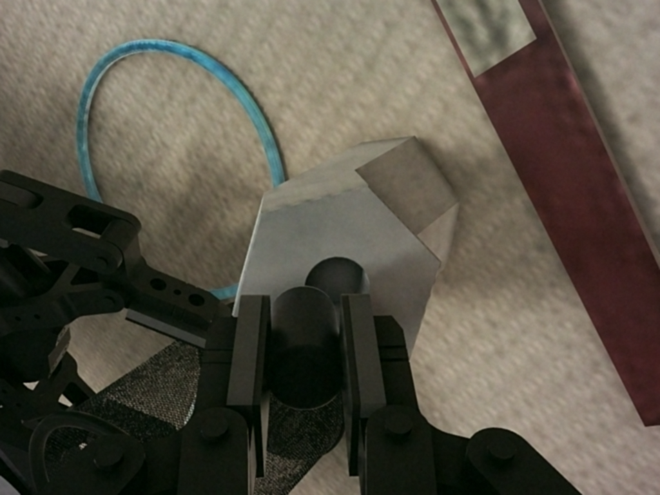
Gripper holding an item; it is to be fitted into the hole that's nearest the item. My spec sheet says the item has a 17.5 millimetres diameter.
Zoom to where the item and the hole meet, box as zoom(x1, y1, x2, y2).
zoom(190, 260, 420, 490)
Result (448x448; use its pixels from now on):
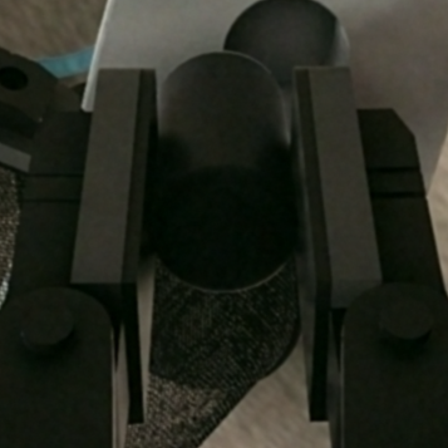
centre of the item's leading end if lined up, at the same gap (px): (291, 75)
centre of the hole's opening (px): (286, 56)
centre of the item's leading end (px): (219, 103)
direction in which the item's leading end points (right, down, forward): [-0.05, -0.41, 0.91]
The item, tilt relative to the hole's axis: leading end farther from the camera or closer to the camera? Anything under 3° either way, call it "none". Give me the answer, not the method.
closer
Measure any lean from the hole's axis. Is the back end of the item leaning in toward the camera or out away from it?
away
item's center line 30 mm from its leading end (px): (224, 228)
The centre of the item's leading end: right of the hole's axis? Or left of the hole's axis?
left
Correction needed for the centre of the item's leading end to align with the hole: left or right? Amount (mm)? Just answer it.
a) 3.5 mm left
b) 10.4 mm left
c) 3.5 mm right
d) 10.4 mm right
d
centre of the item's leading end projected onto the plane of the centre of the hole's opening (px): (217, 83)
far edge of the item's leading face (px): (231, 157)
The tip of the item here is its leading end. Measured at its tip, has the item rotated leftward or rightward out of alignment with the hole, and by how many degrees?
Rightward, 3°
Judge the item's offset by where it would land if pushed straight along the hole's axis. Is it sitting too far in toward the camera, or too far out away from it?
Too far out away from it
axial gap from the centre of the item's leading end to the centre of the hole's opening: 10.1 mm
